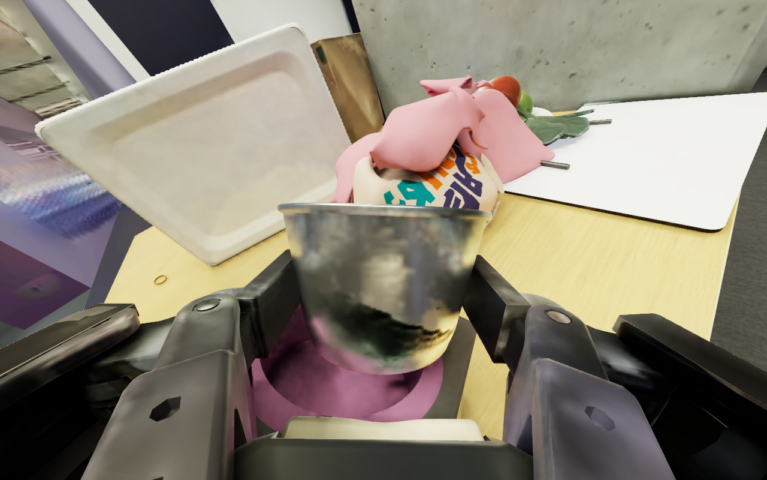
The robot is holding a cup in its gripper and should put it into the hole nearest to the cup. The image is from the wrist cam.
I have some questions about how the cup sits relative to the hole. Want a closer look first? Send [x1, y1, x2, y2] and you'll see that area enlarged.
[190, 100, 570, 480]
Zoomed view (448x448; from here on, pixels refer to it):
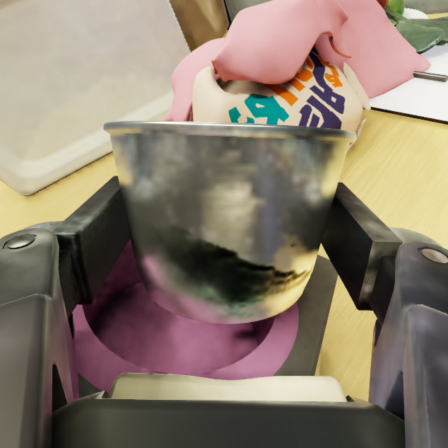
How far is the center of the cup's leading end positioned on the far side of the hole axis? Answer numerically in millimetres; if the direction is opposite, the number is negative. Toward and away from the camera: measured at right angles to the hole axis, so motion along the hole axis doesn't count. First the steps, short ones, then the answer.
Leading end at x=224, y=273, hole at x=186, y=276
Gap along the axis ≈ 7.9 mm
Pushed straight in, it lands at x=220, y=290
Its miss has a component of 7.1 px towards the camera
Scale that way ≈ 1.9 px/mm
Offset = 7.1 / 1.9 = 3.7 mm
Answer: -3.7
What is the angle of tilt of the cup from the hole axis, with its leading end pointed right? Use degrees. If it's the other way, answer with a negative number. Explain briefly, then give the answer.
Leading end at x=224, y=273
50 mm back along its center line: x=229, y=137
If it were straight, that would be at x=253, y=142
The difference has a component of 24.1 px left
At about 3.01 px/mm, that's 24.1 / 3.01 = 8.0 mm
Its tail end leans asin(8.0 / 50) = 9° that way, so its leading end points right
Answer: 9
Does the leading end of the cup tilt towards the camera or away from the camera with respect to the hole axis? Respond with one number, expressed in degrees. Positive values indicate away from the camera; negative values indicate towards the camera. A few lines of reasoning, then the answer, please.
If it were straight, the cup would be seen about 51° from end-on
It's seen about 62° from end-on
Its tail end leans 62 - 51 = 11° away from the camera, so its leading end points towards the camera
Answer: -11
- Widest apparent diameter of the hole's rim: 195 px
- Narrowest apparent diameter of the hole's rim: 147 px
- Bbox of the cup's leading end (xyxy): [143, 243, 303, 328]
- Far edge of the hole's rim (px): x=200, y=229
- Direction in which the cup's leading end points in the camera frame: [-0.04, 0.99, 0.09]
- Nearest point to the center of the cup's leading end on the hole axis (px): x=189, y=259
